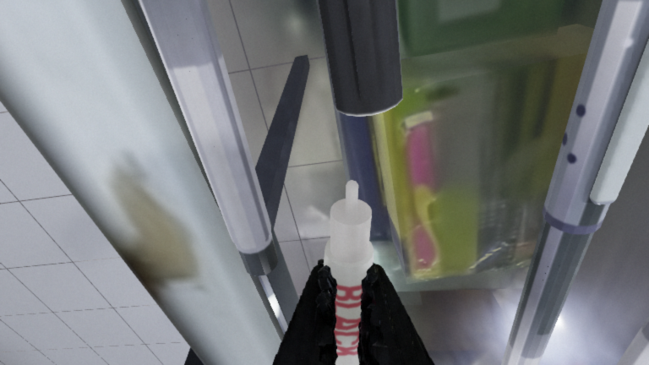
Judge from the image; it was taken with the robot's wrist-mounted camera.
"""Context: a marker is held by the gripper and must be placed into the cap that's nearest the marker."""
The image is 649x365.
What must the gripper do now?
Swing the marker's rear end 10 degrees to the right, pivoting on its leading end. Move the marker 4.5 mm to the right and 2.4 mm further from the camera. Then push it straight in.
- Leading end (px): (352, 181)
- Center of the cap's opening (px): (368, 101)
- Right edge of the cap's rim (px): (398, 96)
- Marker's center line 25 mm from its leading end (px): (348, 278)
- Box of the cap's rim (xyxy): [340, 89, 398, 114]
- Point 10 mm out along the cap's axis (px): (375, 157)
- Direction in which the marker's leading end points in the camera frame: [-0.01, -0.81, -0.58]

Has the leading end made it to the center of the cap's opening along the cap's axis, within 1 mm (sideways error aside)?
No
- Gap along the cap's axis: 12.5 mm
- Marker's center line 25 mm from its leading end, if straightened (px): (369, 276)
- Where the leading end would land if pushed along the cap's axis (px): (340, 113)
